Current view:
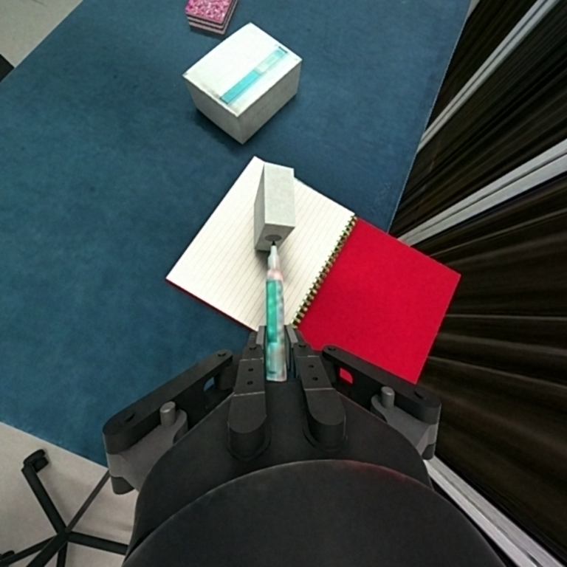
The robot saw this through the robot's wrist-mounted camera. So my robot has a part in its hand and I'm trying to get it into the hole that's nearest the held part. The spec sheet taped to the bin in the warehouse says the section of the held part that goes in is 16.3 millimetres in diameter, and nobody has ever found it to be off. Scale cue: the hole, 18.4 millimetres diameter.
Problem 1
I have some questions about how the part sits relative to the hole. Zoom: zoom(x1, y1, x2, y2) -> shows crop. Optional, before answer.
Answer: zoom(220, 200, 320, 300)
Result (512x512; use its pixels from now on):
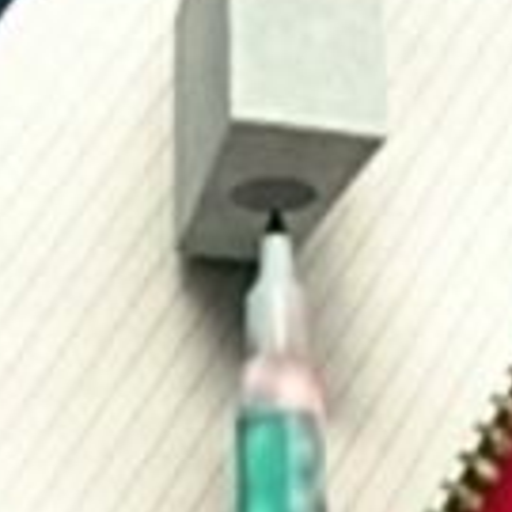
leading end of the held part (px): (275, 211)

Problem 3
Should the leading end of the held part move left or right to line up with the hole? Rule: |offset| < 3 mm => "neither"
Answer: neither
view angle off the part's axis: 64°
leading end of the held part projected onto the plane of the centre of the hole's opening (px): (275, 178)
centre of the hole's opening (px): (274, 195)
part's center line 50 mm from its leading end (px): (281, 460)
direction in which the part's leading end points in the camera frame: [-0.03, -0.98, 0.21]

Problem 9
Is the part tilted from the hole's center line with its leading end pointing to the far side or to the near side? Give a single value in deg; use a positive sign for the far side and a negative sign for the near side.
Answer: 3

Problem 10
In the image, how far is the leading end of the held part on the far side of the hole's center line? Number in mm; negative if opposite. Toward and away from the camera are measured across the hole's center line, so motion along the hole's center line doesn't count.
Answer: -8

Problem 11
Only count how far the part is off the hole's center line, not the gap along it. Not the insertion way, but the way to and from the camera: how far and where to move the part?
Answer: 8 mm farther from the camera
